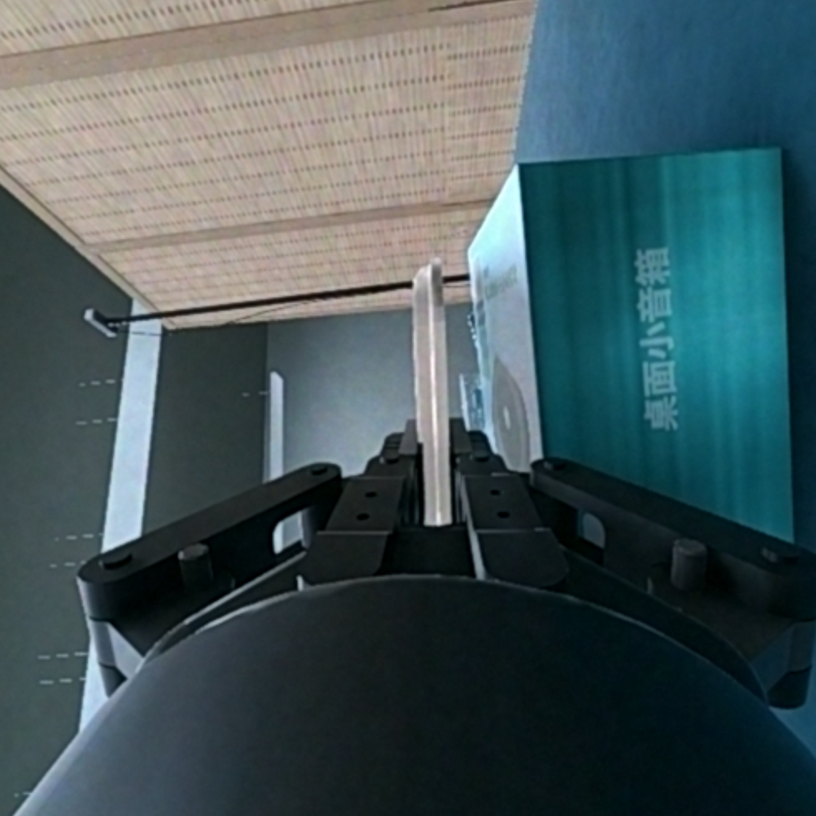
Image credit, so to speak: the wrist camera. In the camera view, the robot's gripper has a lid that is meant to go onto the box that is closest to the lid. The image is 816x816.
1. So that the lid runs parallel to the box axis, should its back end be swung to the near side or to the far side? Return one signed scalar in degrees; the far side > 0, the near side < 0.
-1

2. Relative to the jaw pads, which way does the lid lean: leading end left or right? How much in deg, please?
89 deg right

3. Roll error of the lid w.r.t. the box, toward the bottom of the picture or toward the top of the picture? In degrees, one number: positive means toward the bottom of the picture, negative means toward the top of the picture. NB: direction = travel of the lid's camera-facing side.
9

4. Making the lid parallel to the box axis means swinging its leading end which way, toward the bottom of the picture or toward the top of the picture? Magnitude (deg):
4 deg up

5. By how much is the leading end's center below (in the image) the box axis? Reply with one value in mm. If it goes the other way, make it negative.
0

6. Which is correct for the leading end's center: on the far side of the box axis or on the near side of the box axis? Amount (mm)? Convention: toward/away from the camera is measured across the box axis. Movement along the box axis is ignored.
Unclear from this view: probably between 26 mm to the near side and 1 mm to the near side. I'd look again from closer, or from another side.

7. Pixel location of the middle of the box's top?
[499, 389]

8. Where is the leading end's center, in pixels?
[443, 396]

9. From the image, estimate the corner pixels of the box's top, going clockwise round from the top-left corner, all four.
[516, 160], [558, 652], [491, 493], [467, 250]

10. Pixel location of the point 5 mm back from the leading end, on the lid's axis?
[432, 397]

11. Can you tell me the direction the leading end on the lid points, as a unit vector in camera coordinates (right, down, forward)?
[1.00, -0.04, -0.06]

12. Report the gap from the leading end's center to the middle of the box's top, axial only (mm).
29

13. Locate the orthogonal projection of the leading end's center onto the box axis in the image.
[442, 396]

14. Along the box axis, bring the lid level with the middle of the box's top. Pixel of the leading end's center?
[503, 390]

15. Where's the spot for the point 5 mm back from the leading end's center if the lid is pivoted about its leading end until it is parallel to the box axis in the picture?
[432, 397]
